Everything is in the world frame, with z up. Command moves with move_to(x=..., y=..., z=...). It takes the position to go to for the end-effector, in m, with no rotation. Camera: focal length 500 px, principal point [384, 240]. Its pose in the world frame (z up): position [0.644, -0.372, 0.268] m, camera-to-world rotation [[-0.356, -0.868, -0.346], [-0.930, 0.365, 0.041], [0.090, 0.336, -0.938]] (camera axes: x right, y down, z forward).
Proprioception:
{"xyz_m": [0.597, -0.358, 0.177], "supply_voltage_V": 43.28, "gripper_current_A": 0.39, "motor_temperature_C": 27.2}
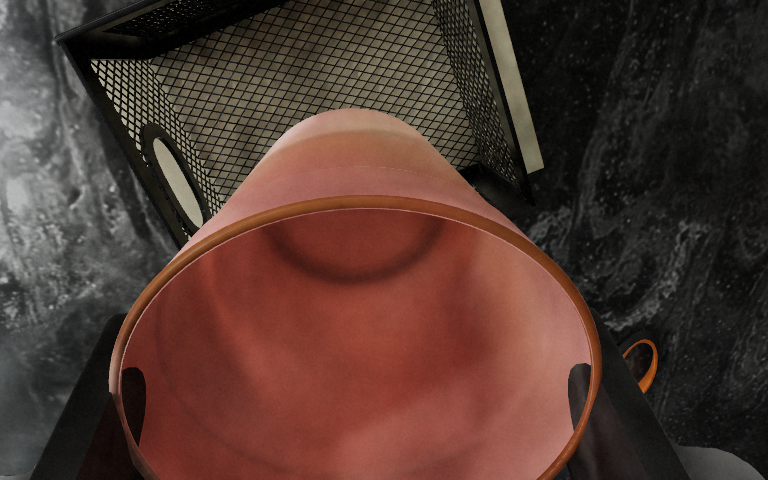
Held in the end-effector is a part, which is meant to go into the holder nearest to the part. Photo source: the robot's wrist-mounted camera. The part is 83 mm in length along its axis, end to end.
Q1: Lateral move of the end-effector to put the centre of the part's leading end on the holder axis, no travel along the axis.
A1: move_to(x=0.619, y=-0.357, z=0.177)
